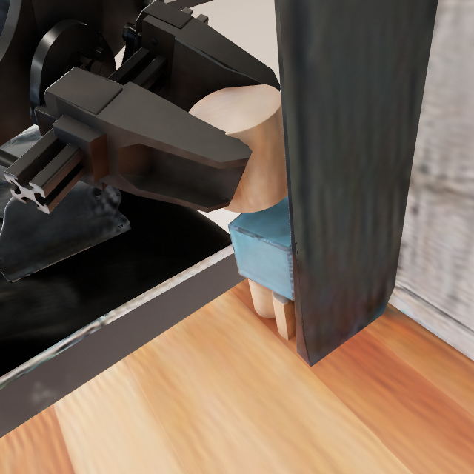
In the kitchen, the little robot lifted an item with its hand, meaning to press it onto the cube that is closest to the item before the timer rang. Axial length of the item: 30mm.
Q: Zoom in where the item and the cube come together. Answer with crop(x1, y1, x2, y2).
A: crop(130, 60, 410, 340)
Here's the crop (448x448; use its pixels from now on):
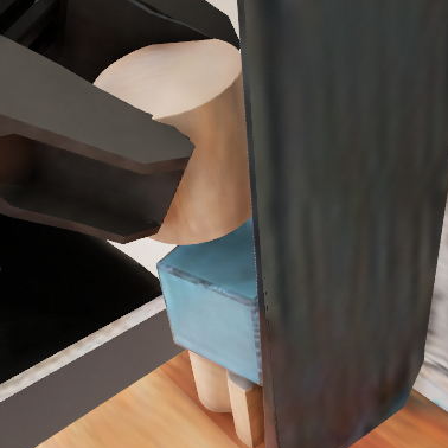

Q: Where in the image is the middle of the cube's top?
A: [239, 246]

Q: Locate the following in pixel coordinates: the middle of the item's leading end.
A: [196, 199]

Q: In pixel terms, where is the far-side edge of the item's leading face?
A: [191, 161]

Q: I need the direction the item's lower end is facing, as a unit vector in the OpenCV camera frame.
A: [0.23, 0.68, 0.70]

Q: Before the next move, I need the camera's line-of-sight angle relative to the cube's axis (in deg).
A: 52 degrees

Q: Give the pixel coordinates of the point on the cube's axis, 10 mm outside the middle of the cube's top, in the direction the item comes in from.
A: [235, 212]

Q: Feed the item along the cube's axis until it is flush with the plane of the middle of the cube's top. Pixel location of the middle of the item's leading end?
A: [206, 258]

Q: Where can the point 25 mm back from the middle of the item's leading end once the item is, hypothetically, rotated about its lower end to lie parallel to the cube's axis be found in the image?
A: [177, 91]

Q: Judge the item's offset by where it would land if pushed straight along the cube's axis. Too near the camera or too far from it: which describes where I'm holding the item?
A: Too near the camera.

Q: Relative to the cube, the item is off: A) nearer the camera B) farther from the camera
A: A

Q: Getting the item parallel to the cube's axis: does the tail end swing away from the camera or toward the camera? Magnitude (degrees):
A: Away, 5 degrees

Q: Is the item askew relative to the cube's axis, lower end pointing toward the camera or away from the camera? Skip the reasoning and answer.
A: Away

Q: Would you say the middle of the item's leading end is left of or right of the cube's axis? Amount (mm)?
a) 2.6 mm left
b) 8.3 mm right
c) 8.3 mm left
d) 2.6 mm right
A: c

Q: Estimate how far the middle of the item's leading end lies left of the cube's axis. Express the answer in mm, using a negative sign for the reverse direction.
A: 8.3

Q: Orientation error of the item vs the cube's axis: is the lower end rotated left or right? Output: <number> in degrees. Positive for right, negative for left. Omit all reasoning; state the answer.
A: 3

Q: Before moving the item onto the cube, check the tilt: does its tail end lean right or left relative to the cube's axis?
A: Left

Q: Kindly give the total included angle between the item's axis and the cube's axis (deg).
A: 6 degrees
